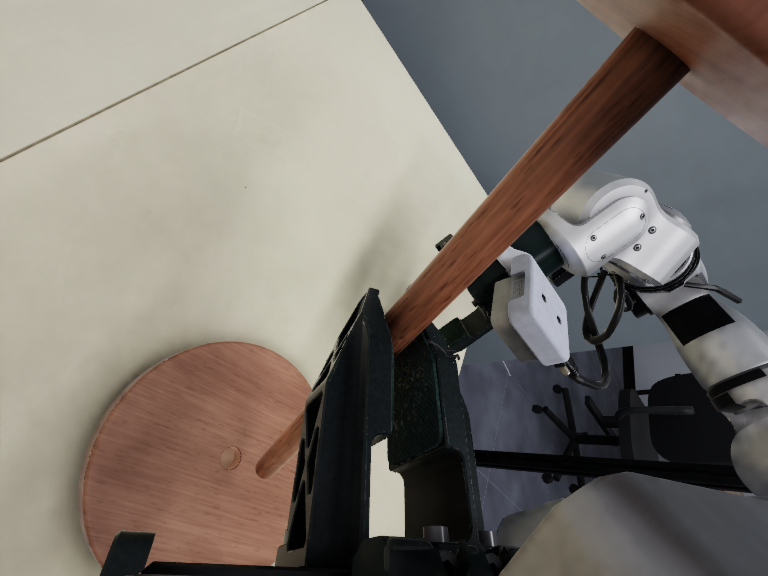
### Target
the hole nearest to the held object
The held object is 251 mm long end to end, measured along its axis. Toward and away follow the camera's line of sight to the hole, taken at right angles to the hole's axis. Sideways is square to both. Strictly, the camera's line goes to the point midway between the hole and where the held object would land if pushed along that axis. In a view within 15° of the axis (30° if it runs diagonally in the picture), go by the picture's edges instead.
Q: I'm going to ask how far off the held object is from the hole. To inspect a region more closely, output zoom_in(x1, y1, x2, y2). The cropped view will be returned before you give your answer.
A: zoom_in(200, 390, 310, 500)
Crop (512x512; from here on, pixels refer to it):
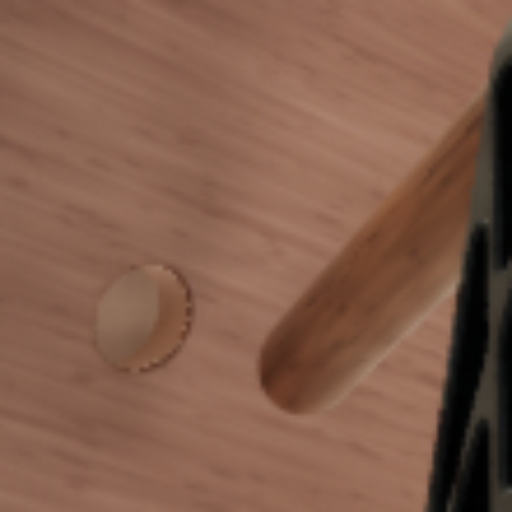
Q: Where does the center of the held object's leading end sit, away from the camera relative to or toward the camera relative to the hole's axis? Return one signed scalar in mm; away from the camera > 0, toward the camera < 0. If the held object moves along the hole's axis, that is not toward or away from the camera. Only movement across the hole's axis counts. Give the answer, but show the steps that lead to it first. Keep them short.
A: Leading end at [306, 364], hole at [145, 317]
Gap along the axis ≈ 33.1 mm
Pushed straight in, it lands at [185, 342]
Its miss has a component of 46.2 px away from the camera
Scale that way ≈ 7.0 px/mm
Offset = 46.2 / 7.0 = 6.6 mm
So: 6.6
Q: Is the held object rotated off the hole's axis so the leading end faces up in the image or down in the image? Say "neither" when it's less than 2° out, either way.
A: down
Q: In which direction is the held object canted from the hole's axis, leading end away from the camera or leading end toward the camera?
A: away
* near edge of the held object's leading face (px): [256, 360]
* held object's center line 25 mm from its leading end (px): [369, 297]
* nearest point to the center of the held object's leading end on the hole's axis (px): [263, 336]
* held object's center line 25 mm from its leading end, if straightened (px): [415, 383]
